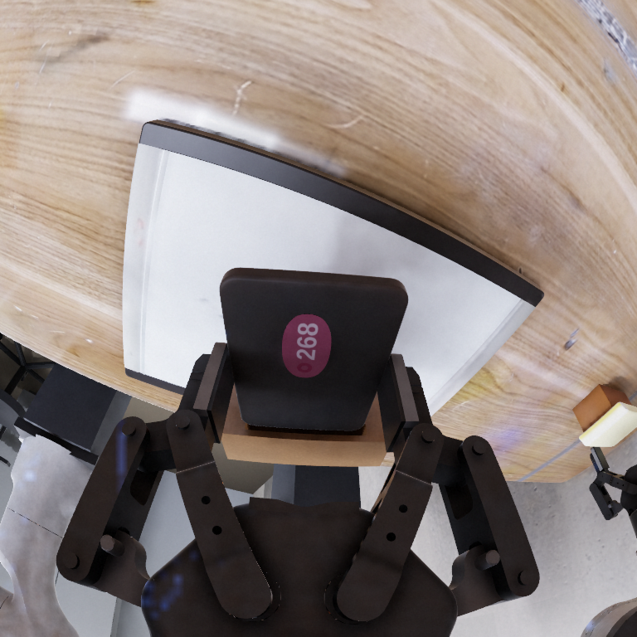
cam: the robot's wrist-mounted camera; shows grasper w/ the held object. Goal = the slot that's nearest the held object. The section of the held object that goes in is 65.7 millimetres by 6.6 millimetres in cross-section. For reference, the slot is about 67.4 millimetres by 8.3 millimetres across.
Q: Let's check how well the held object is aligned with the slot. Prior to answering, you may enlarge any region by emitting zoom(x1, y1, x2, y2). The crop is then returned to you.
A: zoom(120, 160, 430, 470)
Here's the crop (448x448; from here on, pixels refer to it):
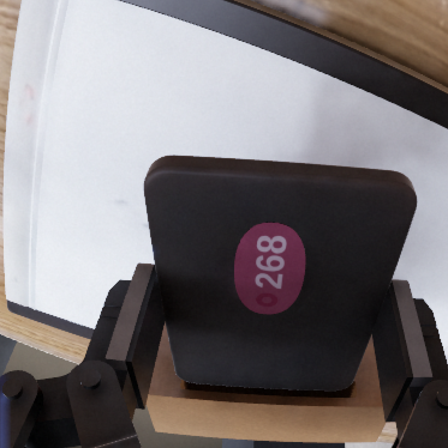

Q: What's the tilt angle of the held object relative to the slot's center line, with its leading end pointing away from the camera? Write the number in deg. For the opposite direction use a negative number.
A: +3.4

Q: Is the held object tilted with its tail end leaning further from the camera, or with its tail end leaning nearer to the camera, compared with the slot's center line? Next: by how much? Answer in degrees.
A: 3.4° nearer

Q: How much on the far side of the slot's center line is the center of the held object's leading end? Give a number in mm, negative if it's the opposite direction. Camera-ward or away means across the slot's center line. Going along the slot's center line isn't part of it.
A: +0.5

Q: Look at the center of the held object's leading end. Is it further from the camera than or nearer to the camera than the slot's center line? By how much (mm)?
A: 0.5 mm further
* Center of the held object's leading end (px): [264, 382]
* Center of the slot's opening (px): [269, 386]
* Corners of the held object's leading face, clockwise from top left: [186, 369], [342, 377], [343, 392], [184, 383]
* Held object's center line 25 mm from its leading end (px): [267, 346]
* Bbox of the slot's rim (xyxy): [179, 371, 357, 397]
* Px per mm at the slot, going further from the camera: 2.2
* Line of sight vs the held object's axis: 28.9°
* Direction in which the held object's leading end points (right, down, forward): [-0.08, 0.74, 0.67]
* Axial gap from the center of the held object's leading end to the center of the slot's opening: 2.0 mm
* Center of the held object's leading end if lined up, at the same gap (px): [269, 383]
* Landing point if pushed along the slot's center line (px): [264, 384]
